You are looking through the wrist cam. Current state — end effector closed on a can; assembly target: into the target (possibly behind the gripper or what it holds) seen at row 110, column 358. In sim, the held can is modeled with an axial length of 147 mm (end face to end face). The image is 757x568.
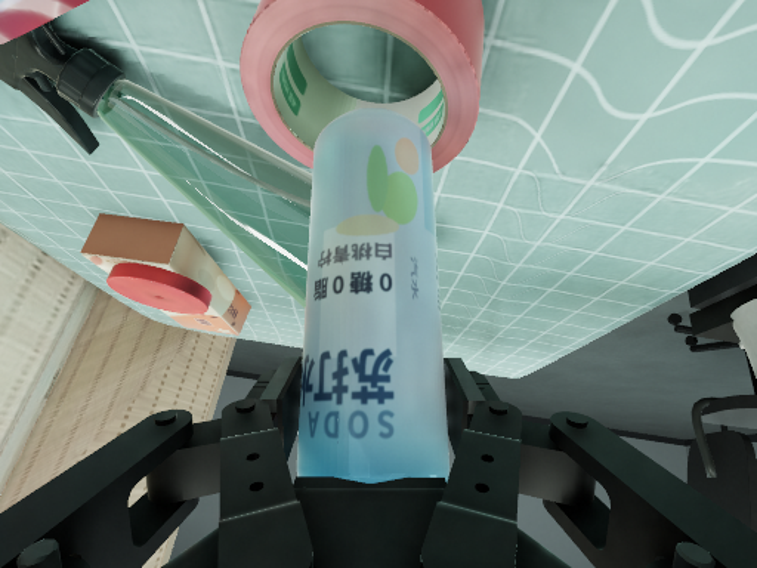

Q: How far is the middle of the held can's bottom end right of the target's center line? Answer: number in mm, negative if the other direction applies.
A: +9
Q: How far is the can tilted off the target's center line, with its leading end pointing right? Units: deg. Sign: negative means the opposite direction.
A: -10
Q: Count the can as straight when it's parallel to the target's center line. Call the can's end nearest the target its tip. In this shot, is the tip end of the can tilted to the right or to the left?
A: It's tilted to the left.
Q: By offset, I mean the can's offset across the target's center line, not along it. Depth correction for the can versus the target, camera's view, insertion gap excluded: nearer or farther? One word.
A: nearer
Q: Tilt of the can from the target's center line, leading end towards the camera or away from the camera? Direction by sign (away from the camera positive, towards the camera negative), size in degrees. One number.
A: -4
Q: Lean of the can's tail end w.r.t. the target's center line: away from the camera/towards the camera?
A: away
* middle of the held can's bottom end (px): (372, 141)
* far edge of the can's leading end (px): (365, 169)
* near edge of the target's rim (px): (374, 28)
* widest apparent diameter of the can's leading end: 99 px
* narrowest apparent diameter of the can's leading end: 65 px
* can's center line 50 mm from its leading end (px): (372, 243)
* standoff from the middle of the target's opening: 6 mm
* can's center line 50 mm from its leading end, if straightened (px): (353, 236)
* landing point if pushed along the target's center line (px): (374, 131)
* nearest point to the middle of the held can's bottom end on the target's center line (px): (356, 120)
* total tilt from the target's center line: 10 degrees
